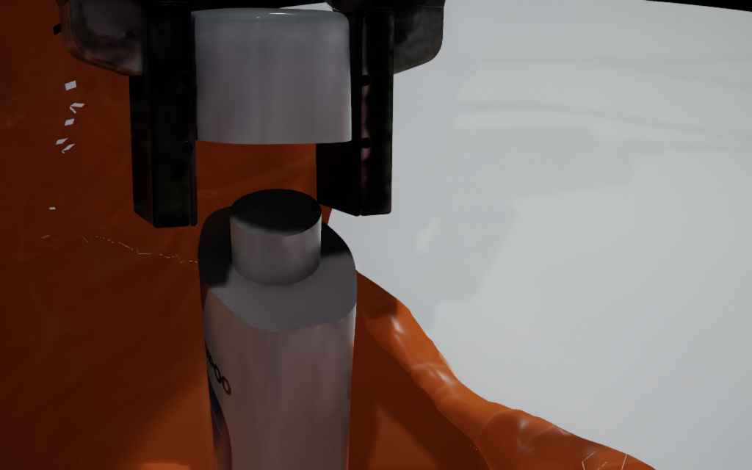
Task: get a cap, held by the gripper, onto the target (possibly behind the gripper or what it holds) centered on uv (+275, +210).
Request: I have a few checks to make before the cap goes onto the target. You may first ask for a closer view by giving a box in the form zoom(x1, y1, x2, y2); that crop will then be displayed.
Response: zoom(120, 0, 510, 390)
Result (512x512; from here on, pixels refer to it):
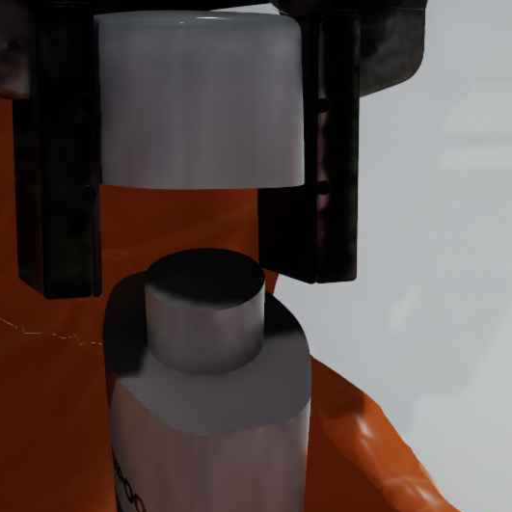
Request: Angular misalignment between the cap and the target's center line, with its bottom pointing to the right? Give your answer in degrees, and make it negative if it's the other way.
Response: 0
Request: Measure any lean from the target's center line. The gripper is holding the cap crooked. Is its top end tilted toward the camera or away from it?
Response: away
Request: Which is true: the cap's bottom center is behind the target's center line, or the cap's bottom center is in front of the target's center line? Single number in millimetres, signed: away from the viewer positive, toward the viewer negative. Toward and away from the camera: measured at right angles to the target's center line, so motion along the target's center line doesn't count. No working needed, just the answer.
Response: -3
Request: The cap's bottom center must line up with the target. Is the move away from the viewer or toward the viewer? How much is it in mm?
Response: Away, 3 mm
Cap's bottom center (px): (185, 179)
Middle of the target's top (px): (204, 276)
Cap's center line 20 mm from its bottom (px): (182, 32)
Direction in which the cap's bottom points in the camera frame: [0.00, 0.99, 0.16]
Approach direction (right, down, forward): [-0.06, 0.83, 0.55]
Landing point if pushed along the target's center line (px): (187, 288)
